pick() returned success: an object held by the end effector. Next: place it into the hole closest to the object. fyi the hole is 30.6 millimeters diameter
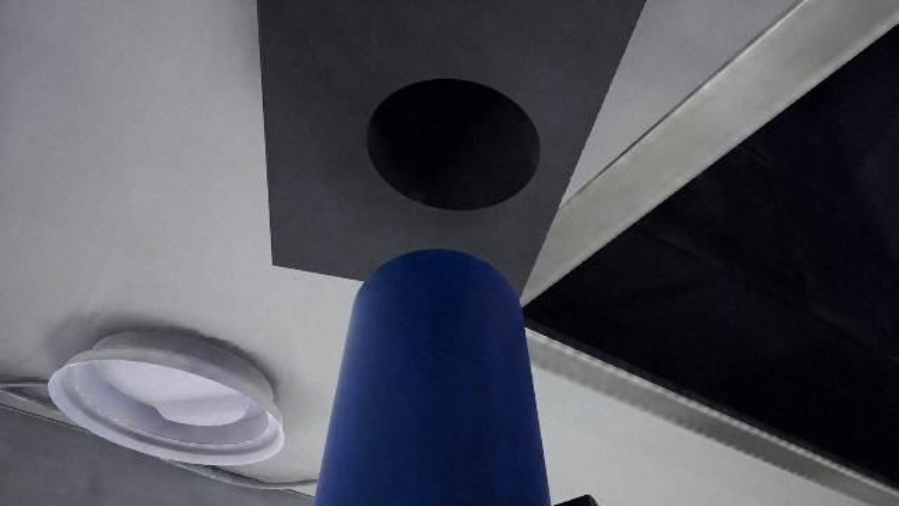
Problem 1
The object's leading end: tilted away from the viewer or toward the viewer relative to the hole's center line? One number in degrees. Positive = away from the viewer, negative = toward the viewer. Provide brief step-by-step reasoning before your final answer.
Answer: If it were straight, the object would be seen about 57° from end-on
It's seen about 36° from end-on
Its back end leans 57 - 36 = 21° toward the viewer, so its leading end points away from the viewer
Final answer: 21
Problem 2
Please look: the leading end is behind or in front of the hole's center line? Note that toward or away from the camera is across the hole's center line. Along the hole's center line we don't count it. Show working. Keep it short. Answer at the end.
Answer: Leading end at [436, 321], hole at [452, 150]
Gap along the axis ≈ 23.8 mm
Pushed straight in, it lands at [450, 219]
Its miss has a component of 67.8 px away from the viewer
Scale that way ≈ 3.79 px/mm
Offset = 67.8 / 3.79 = 17.9 mm
Final answer: behind
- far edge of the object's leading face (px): [429, 387]
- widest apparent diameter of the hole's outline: 175 px
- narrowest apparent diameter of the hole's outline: 130 px
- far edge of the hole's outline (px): [444, 209]
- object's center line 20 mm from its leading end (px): [435, 400]
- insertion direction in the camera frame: [0.10, -0.77, 0.62]
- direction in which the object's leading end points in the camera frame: [0.00, -0.50, 0.86]
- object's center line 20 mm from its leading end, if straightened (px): [422, 429]
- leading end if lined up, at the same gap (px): [437, 257]
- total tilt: 22 deg
